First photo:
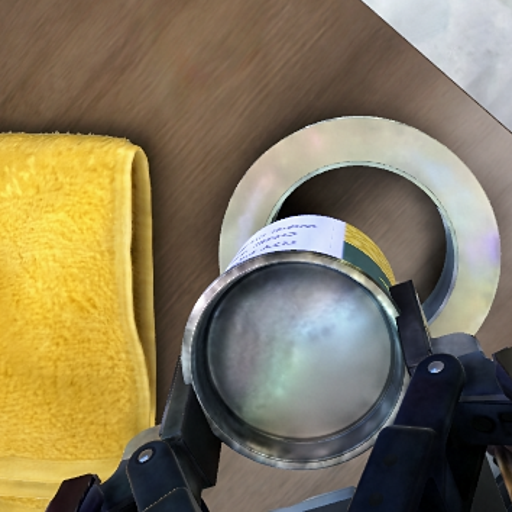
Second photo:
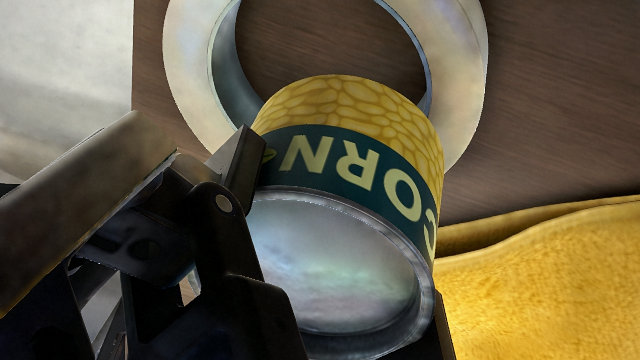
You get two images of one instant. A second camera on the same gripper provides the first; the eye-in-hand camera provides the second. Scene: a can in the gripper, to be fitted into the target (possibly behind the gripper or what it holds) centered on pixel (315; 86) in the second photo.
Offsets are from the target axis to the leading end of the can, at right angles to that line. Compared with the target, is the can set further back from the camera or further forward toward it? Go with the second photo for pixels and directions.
Further back
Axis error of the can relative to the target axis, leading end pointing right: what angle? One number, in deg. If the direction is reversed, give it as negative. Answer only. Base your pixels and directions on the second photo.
-0.9
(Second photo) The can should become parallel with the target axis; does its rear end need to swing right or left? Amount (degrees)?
Left, 0.9 degrees
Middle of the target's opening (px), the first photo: (358, 260)
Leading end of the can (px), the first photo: (310, 299)
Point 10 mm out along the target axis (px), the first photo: (358, 267)
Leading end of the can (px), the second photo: (345, 159)
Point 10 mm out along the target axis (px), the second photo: (308, 101)
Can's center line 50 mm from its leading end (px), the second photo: (309, 272)
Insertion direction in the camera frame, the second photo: [0.23, -0.62, 0.75]
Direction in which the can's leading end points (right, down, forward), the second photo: [0.22, -0.62, 0.75]
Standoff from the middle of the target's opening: 23.7 mm
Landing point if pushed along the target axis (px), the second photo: (359, 119)
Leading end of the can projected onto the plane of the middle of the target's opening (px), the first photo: (314, 280)
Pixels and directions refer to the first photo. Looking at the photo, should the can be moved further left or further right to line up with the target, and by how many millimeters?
Further right, 16.5 mm
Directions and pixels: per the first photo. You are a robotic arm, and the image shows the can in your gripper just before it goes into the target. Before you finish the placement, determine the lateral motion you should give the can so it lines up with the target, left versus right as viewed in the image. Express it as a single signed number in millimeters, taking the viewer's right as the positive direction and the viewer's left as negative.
+16.5 mm
